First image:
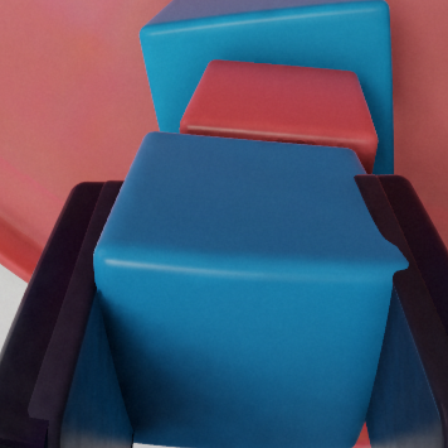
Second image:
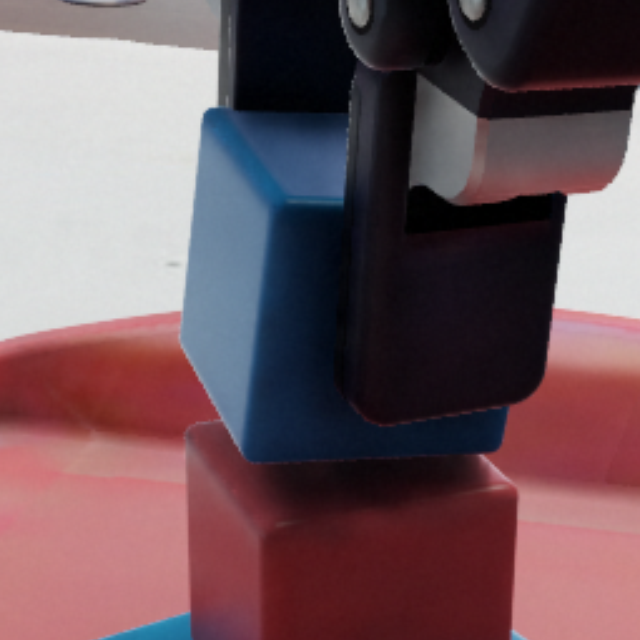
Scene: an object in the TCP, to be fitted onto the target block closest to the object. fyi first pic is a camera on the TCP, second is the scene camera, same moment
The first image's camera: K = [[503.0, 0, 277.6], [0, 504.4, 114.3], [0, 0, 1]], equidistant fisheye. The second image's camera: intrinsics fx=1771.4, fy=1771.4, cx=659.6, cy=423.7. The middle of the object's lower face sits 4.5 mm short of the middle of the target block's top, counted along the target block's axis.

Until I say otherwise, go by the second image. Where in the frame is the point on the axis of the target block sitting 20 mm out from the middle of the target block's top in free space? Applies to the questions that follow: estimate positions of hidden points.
[350, 282]

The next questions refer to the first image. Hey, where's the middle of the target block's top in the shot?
[272, 213]

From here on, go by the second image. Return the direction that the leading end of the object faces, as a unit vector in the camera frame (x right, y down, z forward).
[-0.21, 0.88, 0.42]

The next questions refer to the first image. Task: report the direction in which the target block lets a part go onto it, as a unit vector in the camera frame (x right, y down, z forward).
[0.03, -0.41, 0.91]

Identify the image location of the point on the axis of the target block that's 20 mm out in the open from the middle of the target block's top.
[265, 307]

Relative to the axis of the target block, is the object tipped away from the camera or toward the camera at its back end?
Toward

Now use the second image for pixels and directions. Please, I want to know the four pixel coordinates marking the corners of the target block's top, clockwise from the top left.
[181, 420], [418, 388], [523, 485], [264, 529]

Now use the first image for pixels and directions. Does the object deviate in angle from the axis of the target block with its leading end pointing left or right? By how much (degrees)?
Left, 5.3 deg

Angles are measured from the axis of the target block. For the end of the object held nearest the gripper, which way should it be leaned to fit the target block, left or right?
left

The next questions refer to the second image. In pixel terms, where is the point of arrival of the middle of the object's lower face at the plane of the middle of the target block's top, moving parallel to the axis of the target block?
[336, 437]

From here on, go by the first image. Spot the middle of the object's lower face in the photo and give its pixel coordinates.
[242, 228]

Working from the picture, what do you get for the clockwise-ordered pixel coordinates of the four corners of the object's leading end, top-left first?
[144, 126], [356, 145], [322, 306], [144, 295]

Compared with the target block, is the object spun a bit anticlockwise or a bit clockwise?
clockwise

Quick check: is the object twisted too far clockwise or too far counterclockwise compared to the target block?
clockwise

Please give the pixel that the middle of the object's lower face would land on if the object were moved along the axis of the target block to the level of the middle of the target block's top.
[244, 210]

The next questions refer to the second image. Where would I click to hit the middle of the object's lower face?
[336, 400]

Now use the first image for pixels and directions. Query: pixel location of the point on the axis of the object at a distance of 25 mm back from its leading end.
[245, 352]

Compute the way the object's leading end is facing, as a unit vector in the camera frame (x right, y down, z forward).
[-0.07, -0.33, 0.94]

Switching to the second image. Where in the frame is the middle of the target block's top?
[348, 452]

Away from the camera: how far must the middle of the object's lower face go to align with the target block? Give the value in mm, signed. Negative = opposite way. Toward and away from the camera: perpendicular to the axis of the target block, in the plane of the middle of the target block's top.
-4.0
